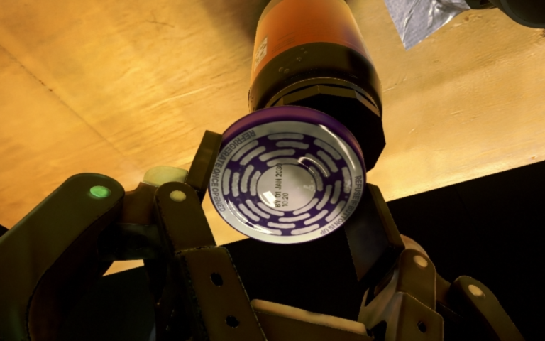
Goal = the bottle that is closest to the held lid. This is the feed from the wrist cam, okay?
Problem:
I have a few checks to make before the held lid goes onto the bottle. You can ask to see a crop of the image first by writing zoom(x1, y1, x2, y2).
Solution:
zoom(130, 0, 450, 320)
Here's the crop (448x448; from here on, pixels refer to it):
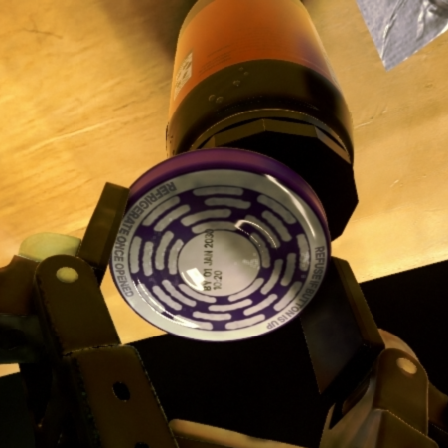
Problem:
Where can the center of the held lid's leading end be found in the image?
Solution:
(218, 248)
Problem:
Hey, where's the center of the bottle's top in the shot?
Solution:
(266, 209)
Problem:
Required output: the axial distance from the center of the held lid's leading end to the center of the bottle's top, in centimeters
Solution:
1.7
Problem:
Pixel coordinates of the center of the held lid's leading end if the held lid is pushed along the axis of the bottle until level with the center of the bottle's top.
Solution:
(217, 211)
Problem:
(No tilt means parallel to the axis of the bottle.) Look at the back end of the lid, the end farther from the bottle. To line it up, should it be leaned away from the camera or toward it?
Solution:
Away
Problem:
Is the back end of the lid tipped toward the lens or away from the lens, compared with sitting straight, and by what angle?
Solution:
Toward the lens, 10.6°
